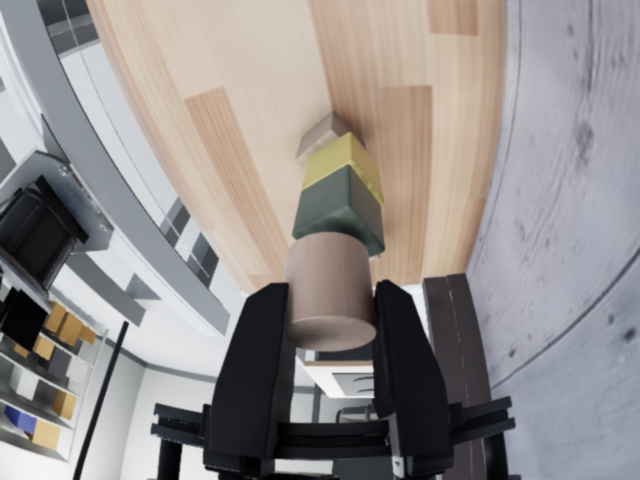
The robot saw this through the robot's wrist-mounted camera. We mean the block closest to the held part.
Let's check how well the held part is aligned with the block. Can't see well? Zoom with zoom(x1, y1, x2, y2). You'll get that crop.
zoom(180, 150, 440, 410)
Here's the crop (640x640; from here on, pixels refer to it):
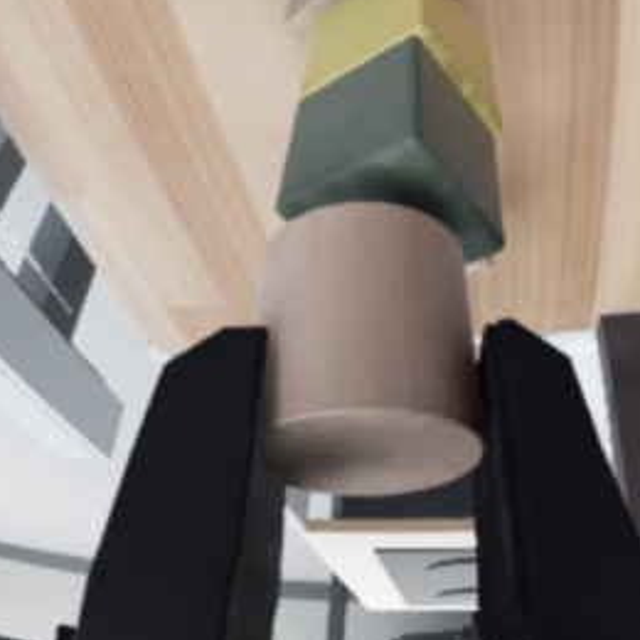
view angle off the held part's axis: 53.1°
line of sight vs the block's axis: 48.8°

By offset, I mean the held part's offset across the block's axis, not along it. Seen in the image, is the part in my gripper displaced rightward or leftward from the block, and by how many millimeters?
Leftward, 4.2 mm

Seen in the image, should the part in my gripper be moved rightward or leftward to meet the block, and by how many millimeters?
Rightward, 4.2 mm
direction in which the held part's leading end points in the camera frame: [0.00, -0.76, 0.65]
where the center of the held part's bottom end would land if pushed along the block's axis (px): [366, 216]
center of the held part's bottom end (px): [362, 269]

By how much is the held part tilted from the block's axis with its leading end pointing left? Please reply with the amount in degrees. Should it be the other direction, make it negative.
4.1

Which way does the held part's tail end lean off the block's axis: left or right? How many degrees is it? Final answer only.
right, 4.1°

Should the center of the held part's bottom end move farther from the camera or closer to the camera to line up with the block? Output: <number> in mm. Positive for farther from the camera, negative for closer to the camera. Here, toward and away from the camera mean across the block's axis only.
3.5

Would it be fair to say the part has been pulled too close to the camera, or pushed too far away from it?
pulled
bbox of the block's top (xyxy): [268, 140, 510, 304]
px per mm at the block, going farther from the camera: 4.3

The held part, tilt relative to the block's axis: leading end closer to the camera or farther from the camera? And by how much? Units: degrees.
closer, 1.2°

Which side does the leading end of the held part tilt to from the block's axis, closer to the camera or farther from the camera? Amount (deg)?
closer, 1.2°
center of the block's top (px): [393, 233]
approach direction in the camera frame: [0.07, -0.74, 0.67]
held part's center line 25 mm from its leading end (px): [365, 434]
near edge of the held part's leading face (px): [364, 200]
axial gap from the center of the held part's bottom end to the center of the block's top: 10.0 mm
